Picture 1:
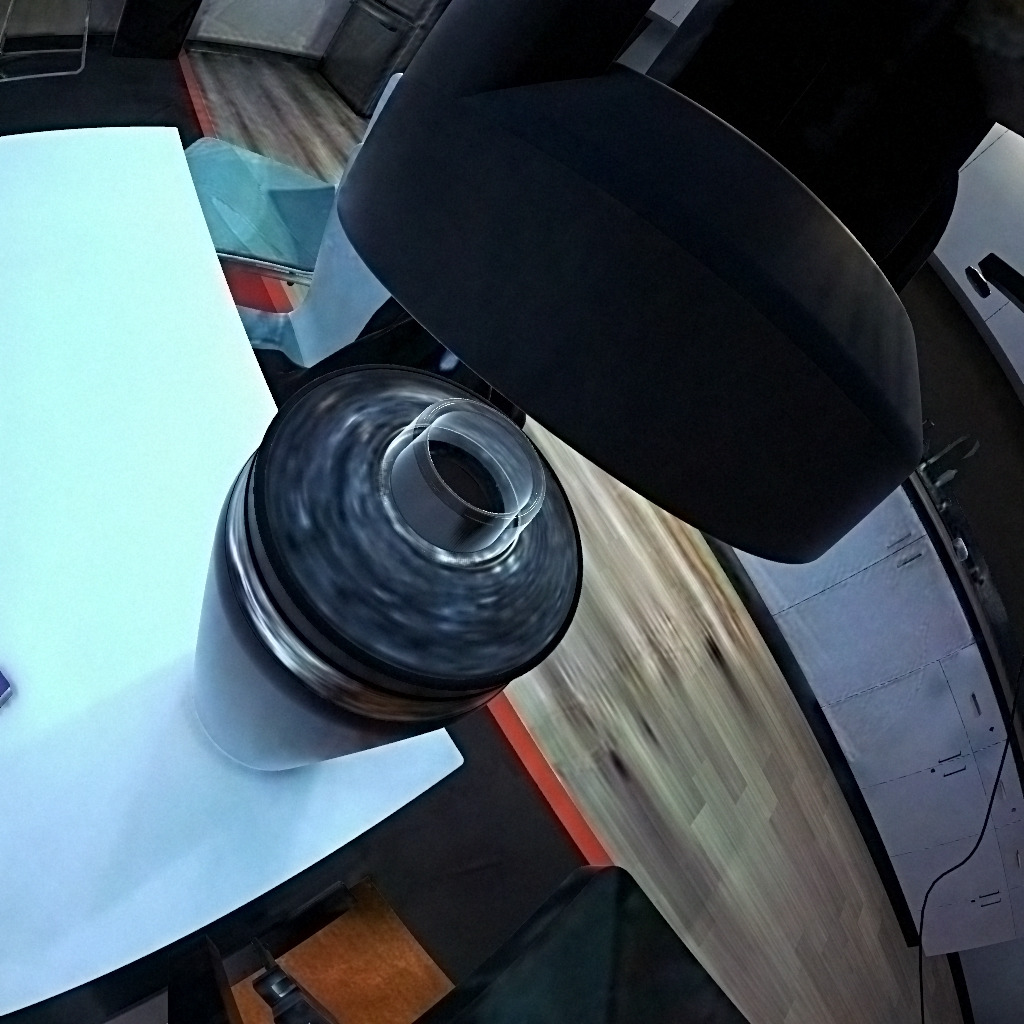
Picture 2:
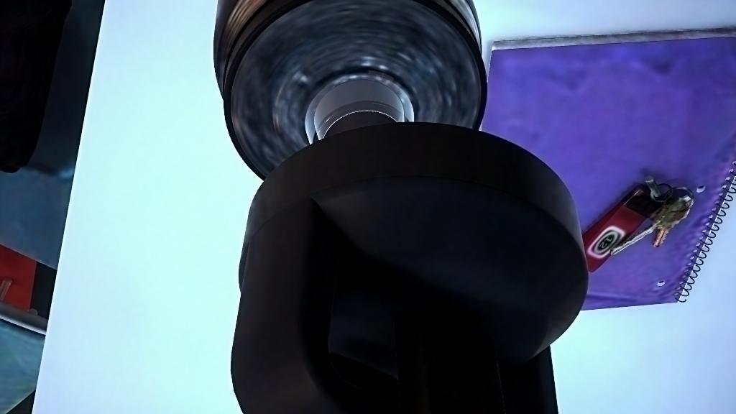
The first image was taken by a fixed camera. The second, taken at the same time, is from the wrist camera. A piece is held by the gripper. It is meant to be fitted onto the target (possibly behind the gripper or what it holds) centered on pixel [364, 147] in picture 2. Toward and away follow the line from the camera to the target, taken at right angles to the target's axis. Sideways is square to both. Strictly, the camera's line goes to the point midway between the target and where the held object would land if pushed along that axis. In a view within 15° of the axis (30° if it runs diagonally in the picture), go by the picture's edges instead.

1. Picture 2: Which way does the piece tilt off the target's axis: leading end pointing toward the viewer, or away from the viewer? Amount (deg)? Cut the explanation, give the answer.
6 degrees toward
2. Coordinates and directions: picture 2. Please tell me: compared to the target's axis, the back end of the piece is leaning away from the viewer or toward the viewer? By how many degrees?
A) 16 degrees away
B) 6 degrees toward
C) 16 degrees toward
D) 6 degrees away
D
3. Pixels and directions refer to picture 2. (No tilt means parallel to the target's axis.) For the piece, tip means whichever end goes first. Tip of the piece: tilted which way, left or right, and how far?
10° to the right
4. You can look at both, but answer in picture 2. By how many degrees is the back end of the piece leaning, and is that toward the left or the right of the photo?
10°, toward the left.
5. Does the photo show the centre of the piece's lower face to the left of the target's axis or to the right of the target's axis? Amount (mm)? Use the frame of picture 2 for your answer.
7 mm right
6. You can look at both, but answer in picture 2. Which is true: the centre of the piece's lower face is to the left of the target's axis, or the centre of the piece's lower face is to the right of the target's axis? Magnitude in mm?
7 mm right
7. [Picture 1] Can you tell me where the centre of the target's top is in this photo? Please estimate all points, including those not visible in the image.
(486, 456)
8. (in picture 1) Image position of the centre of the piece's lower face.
(616, 325)
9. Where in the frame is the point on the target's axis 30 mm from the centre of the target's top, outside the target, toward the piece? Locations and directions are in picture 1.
(592, 348)
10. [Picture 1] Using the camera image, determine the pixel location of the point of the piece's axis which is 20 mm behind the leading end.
(711, 206)
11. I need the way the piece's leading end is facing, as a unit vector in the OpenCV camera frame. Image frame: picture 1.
[-0.52, 0.63, 0.58]
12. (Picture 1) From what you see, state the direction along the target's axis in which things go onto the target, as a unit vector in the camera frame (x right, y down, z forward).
[-0.55, 0.47, 0.69]
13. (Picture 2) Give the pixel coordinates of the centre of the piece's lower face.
(410, 242)
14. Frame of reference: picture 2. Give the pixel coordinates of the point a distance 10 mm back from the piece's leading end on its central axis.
(410, 278)
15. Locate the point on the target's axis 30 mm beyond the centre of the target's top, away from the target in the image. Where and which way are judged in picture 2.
(377, 221)
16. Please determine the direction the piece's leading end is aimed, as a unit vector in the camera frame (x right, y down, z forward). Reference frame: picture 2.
[0.04, -0.75, 0.66]
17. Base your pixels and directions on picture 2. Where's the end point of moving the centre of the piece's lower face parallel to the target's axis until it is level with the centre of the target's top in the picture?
(389, 145)
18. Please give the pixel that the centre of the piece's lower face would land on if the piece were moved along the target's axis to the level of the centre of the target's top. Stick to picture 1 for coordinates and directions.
(468, 476)
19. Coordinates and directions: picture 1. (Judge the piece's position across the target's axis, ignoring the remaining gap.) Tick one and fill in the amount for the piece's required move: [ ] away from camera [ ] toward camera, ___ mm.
Away from camera, 7 mm
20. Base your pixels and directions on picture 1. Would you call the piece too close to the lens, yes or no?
Yes
